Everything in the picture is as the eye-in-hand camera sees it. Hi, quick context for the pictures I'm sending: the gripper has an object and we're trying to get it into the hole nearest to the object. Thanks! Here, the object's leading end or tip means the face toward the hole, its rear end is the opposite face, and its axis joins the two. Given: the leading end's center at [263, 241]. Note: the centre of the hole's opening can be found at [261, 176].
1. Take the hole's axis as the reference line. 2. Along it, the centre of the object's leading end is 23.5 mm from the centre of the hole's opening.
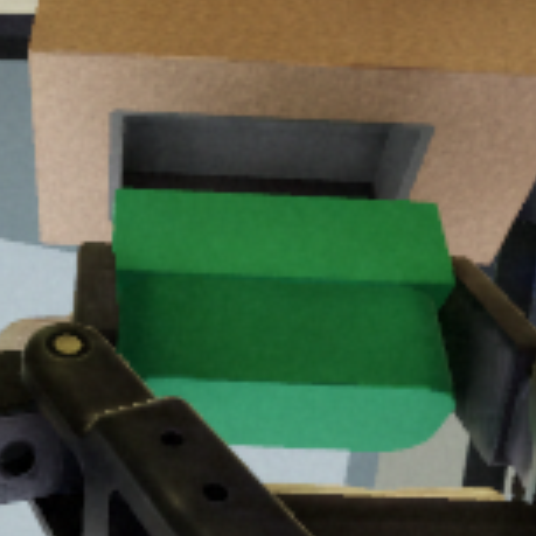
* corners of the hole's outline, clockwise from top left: [122, 114], [422, 128], [383, 231], [118, 218]
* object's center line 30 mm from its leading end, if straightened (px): [276, 364]
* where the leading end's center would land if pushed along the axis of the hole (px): [255, 163]
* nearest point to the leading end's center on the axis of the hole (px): [269, 254]
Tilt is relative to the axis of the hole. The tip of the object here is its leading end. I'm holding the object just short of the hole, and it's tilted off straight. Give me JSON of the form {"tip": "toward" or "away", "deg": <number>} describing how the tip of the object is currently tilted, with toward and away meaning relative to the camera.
{"tip": "toward", "deg": 6}
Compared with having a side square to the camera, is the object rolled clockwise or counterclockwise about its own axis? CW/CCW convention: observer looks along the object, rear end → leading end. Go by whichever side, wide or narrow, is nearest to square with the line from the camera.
clockwise
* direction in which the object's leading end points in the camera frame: [0.03, -0.79, 0.61]
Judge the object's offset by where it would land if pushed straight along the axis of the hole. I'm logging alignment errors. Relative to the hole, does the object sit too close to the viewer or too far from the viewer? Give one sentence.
It sits too close to the viewer.
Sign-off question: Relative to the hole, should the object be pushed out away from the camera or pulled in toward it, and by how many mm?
Out away from the camera, 4.2 mm
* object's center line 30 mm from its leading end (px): [275, 372]
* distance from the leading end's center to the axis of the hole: 4.3 mm
